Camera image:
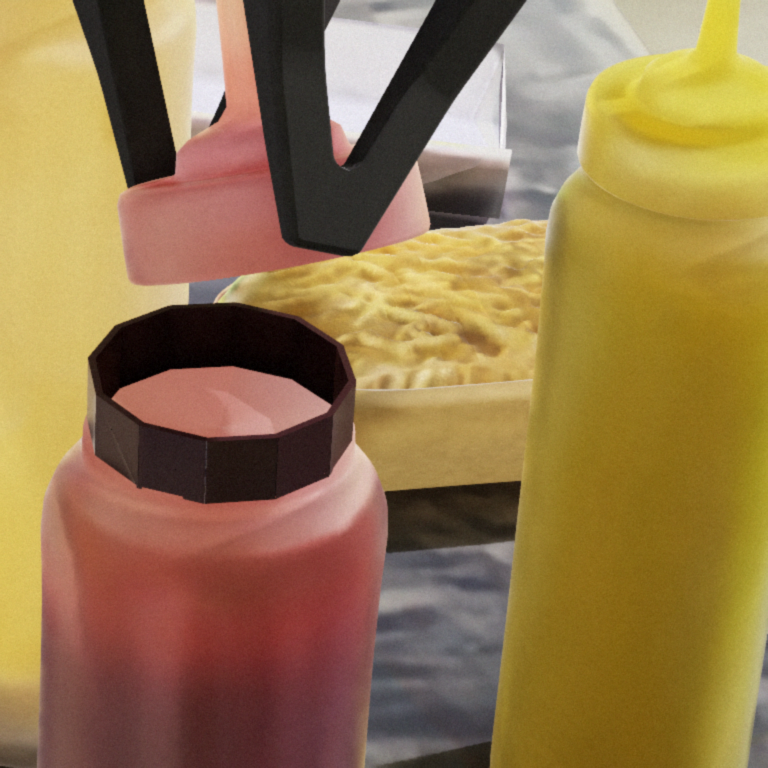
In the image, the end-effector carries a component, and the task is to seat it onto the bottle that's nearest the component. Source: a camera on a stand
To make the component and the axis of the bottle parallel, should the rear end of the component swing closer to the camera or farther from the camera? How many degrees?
closer, 23°
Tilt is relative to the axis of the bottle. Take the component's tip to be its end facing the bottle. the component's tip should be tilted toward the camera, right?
no
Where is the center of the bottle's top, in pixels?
(220, 368)
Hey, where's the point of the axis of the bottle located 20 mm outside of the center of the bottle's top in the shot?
(225, 275)
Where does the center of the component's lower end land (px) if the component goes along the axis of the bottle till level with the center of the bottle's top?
(274, 356)
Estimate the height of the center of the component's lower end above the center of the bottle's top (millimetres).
21 mm
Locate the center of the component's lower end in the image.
(280, 257)
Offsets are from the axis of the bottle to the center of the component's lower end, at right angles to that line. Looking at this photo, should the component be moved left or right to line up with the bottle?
It should be moved left.
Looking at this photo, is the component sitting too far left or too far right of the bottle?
It's sitting too far right.
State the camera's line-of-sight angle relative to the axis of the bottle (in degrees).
59°
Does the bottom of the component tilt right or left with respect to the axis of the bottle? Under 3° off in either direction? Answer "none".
right
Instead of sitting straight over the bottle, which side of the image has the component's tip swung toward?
Right
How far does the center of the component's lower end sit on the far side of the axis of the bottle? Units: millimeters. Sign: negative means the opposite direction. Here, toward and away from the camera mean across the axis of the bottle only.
5
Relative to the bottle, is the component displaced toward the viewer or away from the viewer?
Away from the viewer
